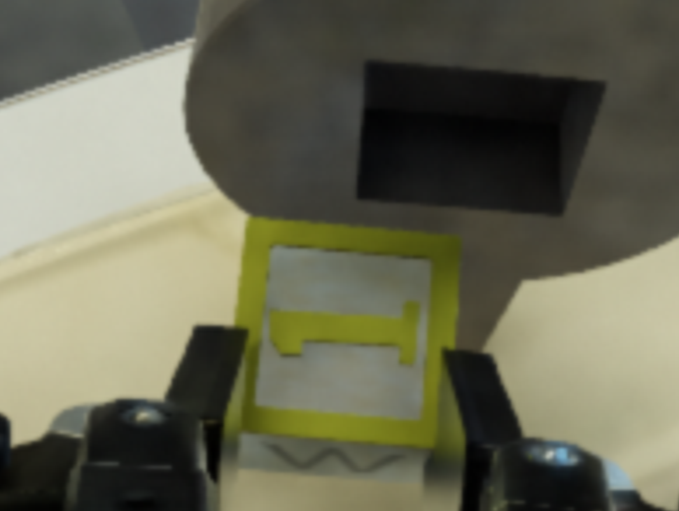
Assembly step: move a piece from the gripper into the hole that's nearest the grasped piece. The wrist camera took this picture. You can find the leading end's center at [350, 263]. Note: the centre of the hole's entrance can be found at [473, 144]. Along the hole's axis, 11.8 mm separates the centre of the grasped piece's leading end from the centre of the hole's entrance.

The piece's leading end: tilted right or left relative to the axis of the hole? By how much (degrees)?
1° right

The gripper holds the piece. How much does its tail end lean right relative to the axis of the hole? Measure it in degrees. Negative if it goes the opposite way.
-1

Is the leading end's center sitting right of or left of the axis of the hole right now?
Left

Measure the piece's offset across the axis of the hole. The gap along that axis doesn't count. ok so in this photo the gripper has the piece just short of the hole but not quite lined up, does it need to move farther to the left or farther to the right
farther to the right

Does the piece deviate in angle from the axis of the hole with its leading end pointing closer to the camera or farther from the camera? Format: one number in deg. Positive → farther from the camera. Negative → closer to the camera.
-11

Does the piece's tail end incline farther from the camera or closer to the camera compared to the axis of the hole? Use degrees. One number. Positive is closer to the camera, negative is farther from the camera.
-11

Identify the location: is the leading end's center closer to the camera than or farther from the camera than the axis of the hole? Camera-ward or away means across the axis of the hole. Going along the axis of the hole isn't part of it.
Farther

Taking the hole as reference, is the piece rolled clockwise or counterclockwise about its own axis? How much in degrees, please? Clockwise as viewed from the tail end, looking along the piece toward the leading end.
1° clockwise

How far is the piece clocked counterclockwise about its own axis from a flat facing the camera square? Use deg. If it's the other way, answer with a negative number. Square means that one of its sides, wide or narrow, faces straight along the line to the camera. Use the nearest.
0

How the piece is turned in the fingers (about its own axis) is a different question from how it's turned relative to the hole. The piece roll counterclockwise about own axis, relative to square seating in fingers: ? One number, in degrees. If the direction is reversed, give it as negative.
2

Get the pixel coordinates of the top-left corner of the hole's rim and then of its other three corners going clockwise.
[365, 60], [608, 82], [562, 216], [355, 199]

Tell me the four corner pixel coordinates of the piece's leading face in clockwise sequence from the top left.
[246, 216], [461, 236], [438, 302], [254, 286]

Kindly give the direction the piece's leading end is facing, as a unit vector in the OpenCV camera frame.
[0.08, -0.96, 0.26]

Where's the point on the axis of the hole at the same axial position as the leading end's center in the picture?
[471, 216]

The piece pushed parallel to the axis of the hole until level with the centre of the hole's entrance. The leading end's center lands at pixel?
[355, 194]
